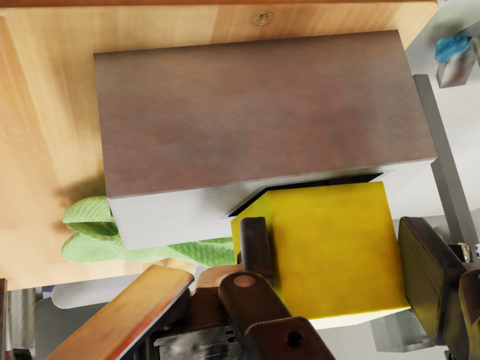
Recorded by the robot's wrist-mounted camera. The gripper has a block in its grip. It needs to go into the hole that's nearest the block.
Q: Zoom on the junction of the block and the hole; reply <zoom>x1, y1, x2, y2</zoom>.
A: <zoom>180, 90, 450, 360</zoom>
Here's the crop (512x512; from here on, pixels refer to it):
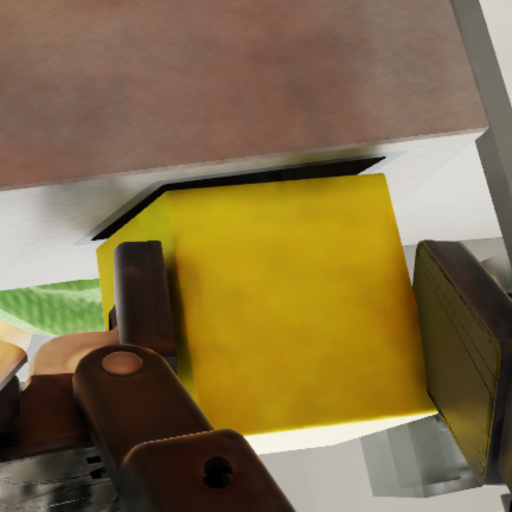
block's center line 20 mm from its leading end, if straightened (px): (257, 320)

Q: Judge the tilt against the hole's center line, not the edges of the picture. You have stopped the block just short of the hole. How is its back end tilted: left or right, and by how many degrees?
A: Left, 2°

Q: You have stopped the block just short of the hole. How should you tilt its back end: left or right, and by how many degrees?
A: Right, 2°
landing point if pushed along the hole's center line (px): (230, 198)

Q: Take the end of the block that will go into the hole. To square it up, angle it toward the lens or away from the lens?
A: Toward the lens

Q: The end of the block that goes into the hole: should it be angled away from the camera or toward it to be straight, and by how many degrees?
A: Toward the camera, 4°
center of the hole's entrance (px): (231, 200)
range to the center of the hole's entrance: 18.7 cm
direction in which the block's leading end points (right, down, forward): [-0.13, -0.92, 0.38]
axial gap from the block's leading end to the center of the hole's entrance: 2.6 mm
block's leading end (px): (233, 212)
